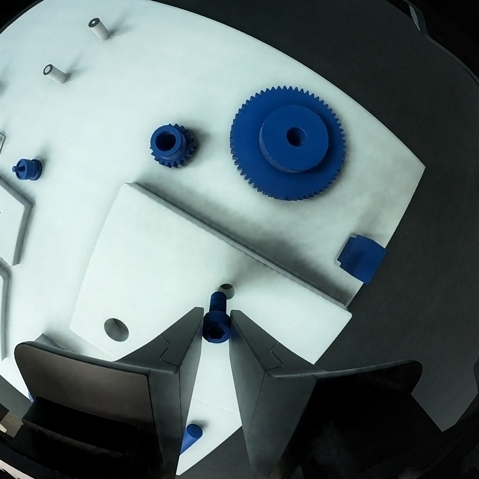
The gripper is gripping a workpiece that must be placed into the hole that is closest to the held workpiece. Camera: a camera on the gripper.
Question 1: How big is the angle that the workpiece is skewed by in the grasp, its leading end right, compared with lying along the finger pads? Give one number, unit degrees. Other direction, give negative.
3
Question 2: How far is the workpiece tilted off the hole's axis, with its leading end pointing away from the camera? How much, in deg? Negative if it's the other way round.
-8
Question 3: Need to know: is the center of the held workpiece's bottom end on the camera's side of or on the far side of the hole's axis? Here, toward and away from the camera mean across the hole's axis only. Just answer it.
Far side
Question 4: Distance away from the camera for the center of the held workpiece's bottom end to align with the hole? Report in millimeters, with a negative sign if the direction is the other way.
-2.1
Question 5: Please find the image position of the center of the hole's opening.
[226, 291]
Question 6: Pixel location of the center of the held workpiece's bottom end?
[218, 297]
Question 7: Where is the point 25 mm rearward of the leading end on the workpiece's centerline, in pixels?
[216, 328]
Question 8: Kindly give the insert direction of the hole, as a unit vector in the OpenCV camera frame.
[-0.04, -0.19, 0.98]
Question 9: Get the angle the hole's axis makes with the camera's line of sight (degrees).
23 degrees
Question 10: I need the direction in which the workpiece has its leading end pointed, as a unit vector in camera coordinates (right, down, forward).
[-0.03, -0.32, 0.95]
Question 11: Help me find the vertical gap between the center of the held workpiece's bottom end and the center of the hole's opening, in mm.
2.9 mm
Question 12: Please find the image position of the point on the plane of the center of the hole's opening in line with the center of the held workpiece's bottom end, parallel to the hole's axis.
[218, 295]
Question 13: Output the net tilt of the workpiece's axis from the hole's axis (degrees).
8 degrees
